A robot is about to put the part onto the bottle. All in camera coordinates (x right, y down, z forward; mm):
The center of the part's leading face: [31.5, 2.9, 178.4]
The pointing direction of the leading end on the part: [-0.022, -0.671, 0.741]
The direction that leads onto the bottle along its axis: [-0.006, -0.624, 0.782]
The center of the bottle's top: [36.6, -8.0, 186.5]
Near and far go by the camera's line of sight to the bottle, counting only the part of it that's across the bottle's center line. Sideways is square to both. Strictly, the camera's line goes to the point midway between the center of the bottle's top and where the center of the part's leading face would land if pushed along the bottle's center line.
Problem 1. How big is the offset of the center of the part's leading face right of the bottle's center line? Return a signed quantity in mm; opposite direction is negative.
-6
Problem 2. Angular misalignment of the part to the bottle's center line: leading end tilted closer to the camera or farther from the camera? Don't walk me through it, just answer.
closer
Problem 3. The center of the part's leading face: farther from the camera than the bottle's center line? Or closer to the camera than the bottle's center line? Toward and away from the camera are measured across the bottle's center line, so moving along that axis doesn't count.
farther
